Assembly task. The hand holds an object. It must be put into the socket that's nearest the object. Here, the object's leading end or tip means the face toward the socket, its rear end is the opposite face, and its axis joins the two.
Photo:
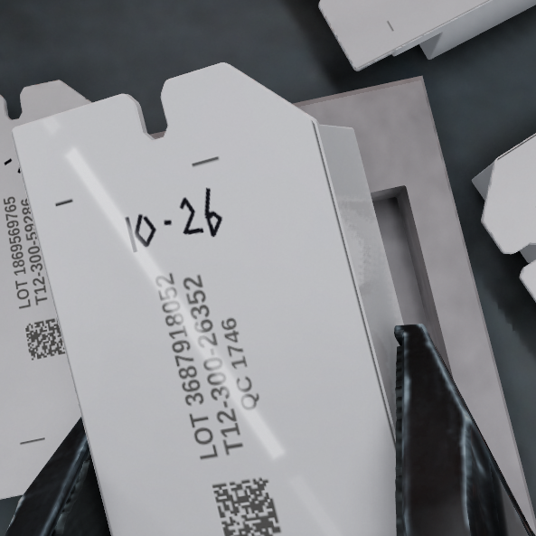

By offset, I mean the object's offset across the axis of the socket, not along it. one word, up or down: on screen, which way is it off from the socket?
up
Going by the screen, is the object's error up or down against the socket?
The error is up on the screen.
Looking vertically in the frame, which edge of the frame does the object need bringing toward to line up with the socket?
The bottom edge
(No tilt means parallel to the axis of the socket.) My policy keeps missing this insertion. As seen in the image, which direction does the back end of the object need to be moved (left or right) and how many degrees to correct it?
Right, 14 degrees
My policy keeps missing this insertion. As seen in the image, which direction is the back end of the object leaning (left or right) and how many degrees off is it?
Left, 14 degrees
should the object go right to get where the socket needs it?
yes
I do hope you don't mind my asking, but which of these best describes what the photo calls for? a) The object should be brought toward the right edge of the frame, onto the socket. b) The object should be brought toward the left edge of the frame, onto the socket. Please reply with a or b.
a
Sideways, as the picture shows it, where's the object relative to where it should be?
Too far left
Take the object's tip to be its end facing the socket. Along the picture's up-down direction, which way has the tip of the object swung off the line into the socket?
Upward
